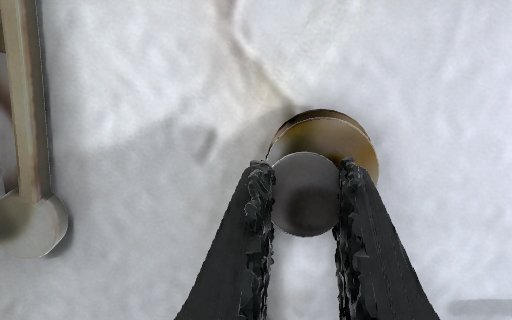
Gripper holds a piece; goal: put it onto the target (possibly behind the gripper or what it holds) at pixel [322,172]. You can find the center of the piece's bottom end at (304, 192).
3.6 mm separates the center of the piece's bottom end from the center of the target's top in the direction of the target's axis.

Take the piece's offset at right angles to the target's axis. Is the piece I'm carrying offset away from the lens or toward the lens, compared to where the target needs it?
It's offset away from the lens.

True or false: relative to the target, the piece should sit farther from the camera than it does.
False

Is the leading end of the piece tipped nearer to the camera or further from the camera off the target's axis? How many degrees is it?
further, 14°

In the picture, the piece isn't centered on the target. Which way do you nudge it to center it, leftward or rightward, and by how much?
Rightward, 4.0 mm

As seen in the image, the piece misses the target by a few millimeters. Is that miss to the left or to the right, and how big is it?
To the left, 4.0 mm

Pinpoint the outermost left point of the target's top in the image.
(265, 177)

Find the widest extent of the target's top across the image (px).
113 px

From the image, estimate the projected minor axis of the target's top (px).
105 px

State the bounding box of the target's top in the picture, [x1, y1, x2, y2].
[266, 118, 379, 223]

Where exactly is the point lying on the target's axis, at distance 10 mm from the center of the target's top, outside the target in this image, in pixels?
(324, 191)

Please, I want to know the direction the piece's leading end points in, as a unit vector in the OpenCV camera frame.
[0.08, -0.08, 0.99]

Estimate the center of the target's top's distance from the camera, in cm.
10.8 cm

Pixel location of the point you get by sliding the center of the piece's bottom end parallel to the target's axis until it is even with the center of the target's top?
(303, 186)
